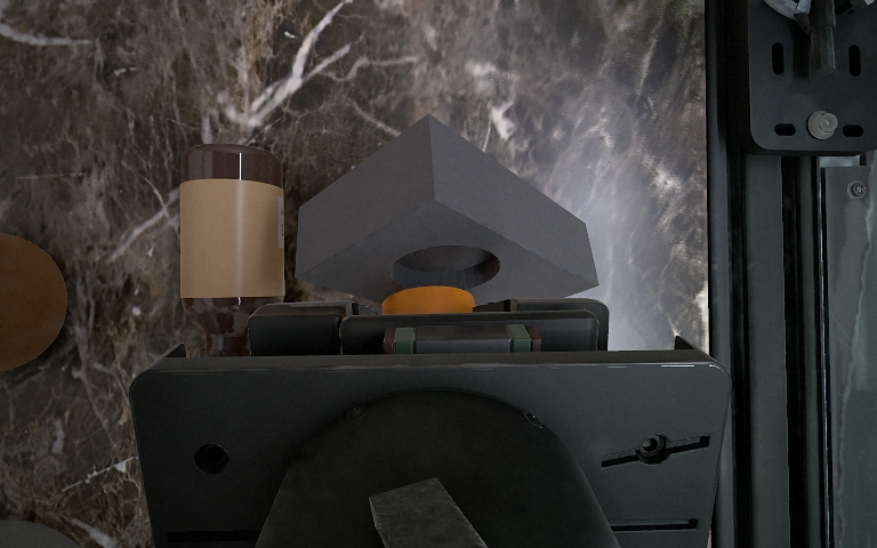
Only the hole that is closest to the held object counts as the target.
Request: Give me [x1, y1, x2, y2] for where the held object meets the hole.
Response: [310, 180, 520, 390]
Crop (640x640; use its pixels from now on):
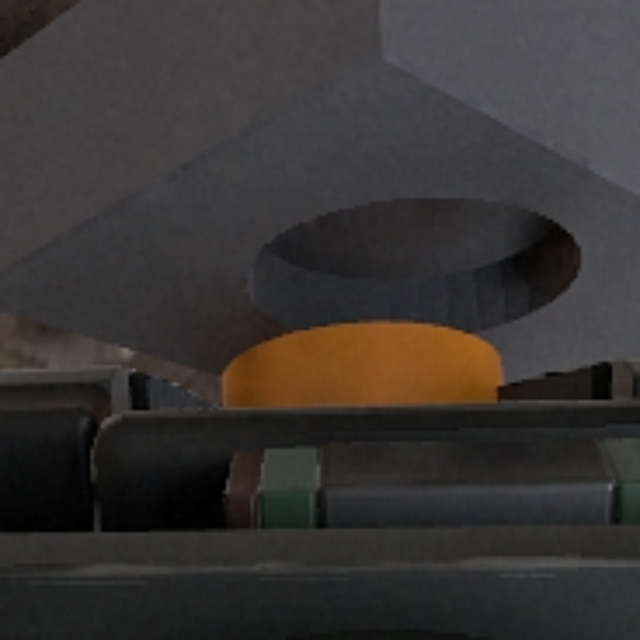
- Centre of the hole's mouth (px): [413, 277]
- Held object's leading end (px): [362, 376]
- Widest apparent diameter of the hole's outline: 337 px
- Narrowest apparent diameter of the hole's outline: 144 px
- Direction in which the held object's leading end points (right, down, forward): [-0.07, -0.91, 0.40]
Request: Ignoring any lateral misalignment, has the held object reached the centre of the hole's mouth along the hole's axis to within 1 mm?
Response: No
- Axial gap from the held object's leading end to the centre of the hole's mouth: 5 mm
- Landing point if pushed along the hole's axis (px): [359, 337]
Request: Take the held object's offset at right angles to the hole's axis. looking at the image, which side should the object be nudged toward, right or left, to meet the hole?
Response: right
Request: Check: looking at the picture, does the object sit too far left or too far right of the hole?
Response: Too far left
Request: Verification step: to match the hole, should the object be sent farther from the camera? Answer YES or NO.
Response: NO
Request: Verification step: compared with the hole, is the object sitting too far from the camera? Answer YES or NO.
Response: YES
